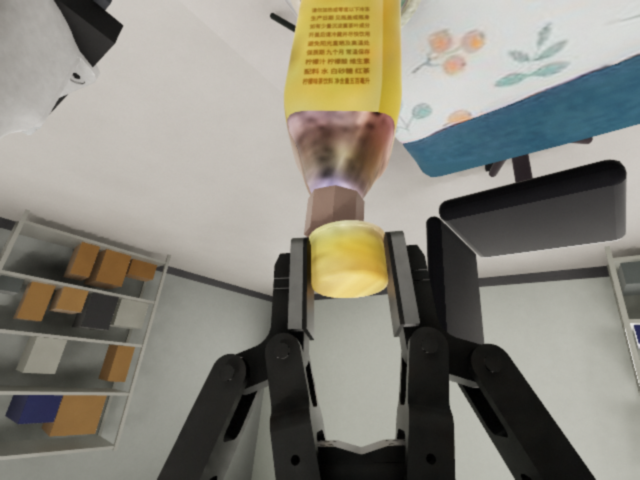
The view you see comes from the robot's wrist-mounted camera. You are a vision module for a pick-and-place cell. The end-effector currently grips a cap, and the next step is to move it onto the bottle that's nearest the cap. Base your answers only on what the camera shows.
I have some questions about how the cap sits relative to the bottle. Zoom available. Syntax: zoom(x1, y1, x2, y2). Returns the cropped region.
zoom(280, 170, 420, 310)
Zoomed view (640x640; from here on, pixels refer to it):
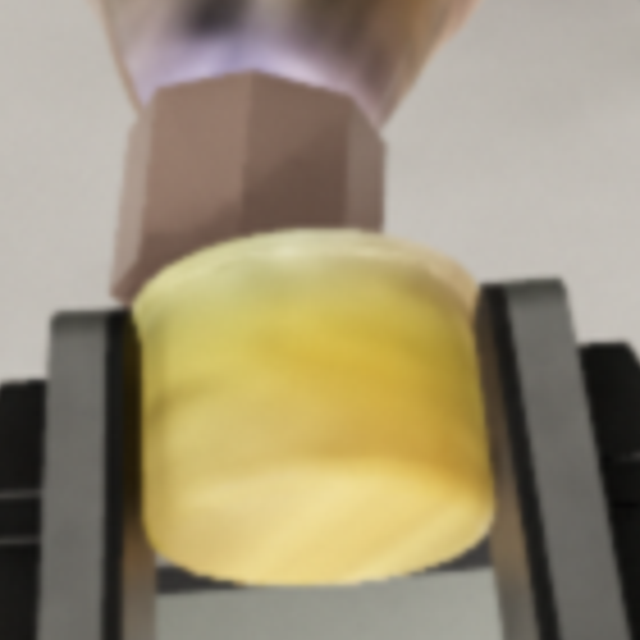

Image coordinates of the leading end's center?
(304, 313)

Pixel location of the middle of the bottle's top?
(242, 302)

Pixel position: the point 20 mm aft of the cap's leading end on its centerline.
(318, 516)

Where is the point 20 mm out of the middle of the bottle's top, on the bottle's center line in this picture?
(226, 497)

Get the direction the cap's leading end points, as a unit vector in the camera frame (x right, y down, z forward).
[-0.03, -0.89, 0.45]

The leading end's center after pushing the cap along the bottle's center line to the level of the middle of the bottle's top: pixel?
(306, 279)

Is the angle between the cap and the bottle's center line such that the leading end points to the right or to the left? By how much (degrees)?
Left, 7 degrees

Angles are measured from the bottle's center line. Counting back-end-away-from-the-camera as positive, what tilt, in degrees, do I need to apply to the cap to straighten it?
4 degrees

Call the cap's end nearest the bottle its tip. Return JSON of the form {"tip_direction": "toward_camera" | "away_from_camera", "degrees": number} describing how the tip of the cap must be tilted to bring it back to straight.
{"tip_direction": "toward_camera", "degrees": 4}

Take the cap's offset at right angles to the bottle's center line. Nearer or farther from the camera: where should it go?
farther

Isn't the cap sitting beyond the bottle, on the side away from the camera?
No
